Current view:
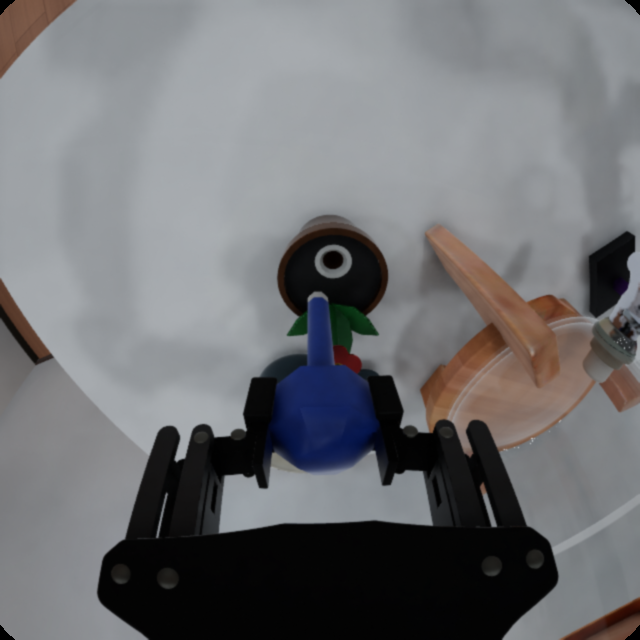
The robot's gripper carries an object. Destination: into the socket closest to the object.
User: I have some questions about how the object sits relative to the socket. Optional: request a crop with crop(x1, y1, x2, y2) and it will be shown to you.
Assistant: crop(240, 220, 380, 360)
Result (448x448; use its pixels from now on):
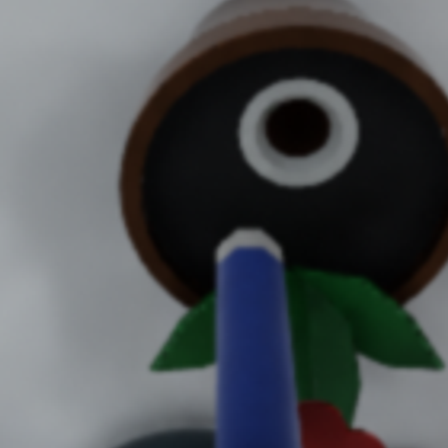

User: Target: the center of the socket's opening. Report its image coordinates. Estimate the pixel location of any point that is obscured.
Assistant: (298, 134)

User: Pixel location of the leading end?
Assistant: (248, 252)

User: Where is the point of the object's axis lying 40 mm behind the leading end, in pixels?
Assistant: (256, 416)

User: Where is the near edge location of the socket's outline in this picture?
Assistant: (296, 96)

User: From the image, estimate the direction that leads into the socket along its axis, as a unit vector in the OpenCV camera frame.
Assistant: [-0.01, -0.58, 0.81]

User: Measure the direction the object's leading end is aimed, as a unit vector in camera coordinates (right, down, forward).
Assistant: [-0.03, -0.57, 0.82]

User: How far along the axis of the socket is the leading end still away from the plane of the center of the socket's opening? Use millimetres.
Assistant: 33.3 mm

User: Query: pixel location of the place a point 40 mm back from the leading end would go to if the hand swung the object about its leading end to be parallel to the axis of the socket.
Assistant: (251, 420)

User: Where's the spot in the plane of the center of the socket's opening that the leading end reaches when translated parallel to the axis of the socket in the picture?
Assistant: (247, 159)

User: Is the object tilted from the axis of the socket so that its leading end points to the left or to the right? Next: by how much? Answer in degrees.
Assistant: Left, 1 deg

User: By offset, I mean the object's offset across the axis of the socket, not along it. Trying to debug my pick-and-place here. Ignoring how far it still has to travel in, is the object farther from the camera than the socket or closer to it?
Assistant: Farther

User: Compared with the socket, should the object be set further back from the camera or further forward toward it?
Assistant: Further forward

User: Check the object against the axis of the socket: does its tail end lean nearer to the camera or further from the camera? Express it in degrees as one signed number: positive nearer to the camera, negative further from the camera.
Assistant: 1
